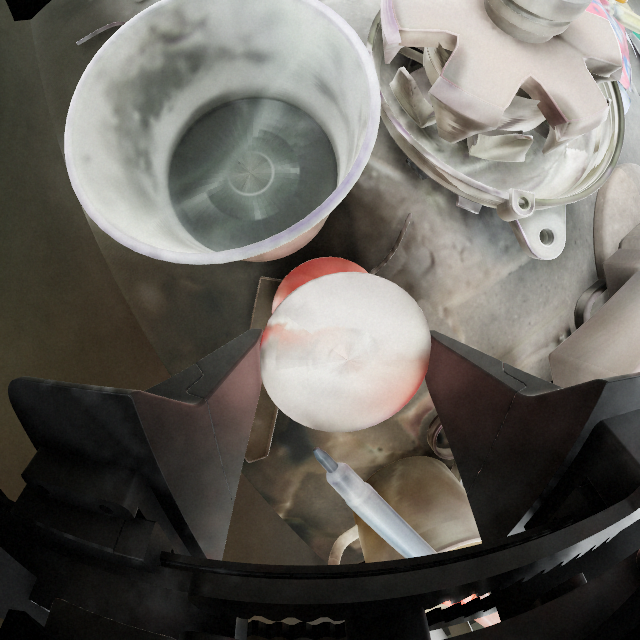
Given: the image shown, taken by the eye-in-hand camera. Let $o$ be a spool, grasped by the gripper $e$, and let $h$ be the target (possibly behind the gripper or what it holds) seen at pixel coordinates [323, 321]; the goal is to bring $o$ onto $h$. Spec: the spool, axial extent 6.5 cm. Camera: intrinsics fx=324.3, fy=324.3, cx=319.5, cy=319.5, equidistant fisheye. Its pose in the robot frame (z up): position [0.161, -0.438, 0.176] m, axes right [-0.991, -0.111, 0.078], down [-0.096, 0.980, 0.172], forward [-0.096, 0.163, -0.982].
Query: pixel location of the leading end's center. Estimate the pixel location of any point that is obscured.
(327, 311)

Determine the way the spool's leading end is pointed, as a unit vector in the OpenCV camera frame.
[-0.06, -0.26, 0.96]

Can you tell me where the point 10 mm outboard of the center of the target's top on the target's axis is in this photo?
(325, 325)

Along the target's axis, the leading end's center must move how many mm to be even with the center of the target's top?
Can't tell exactly when looking along the axis: roughly 0 to 16 mm. A look from the side would help.

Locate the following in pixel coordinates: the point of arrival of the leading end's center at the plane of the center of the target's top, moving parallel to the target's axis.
(326, 309)

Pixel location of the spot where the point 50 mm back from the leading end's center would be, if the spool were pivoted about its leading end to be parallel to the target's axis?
(341, 331)

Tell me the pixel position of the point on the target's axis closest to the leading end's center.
(325, 324)

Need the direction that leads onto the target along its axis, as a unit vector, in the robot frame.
[0.00, 0.00, -1.00]

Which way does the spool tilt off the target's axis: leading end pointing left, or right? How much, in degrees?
right, 1 degree

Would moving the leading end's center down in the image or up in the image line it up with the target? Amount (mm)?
down, 7 mm

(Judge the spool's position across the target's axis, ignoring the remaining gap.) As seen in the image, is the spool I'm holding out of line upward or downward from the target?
upward

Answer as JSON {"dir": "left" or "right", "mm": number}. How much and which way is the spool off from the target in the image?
{"dir": "right", "mm": 1}

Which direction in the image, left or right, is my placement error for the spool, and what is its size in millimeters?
Right, 1 mm

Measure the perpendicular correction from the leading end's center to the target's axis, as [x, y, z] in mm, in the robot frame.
[0.4, 6.8, 0.0]

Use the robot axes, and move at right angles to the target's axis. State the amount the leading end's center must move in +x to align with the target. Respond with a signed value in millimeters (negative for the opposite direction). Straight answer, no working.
0

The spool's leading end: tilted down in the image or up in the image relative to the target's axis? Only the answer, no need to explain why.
up
